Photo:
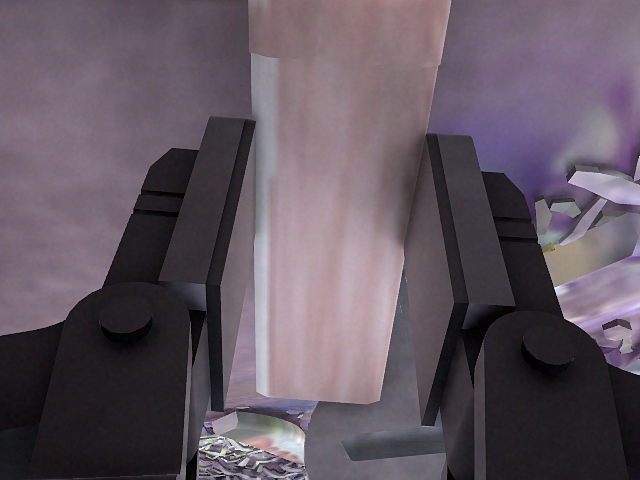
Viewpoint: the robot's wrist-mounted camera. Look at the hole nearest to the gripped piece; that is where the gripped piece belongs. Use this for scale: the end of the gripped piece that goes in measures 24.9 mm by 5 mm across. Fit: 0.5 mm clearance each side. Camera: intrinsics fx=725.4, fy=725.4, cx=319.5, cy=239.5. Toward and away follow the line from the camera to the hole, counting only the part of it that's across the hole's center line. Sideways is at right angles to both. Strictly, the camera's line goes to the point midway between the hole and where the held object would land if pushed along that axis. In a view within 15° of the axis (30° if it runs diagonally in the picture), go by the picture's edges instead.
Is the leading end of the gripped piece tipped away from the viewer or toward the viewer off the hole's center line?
toward
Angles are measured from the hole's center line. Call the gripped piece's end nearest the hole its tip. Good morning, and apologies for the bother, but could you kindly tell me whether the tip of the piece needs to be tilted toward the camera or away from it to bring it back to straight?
Away
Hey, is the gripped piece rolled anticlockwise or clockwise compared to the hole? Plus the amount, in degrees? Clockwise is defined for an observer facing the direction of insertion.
clockwise, 3 degrees
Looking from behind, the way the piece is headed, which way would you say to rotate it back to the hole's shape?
Counterclockwise.
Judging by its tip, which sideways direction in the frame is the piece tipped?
Left
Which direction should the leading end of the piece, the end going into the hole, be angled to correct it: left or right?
right
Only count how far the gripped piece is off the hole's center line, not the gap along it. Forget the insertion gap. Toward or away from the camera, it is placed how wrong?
Too far away from the camera
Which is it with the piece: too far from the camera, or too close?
Too far from the camera, 10 mm.
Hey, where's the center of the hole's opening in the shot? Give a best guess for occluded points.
[400, 443]
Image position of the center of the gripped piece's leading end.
[318, 390]
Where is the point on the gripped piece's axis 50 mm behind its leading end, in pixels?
[333, 199]
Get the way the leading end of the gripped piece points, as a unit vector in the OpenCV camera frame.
[-0.05, 0.74, 0.67]
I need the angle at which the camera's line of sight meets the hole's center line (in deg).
21 degrees
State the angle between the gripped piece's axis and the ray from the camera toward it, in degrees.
36 degrees
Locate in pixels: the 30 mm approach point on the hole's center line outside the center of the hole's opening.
[380, 383]
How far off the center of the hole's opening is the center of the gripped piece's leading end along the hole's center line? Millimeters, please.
17 mm
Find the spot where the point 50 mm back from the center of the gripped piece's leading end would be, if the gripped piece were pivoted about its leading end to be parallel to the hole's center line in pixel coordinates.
[246, 250]
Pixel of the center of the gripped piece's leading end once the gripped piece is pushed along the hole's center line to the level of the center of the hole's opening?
[334, 423]
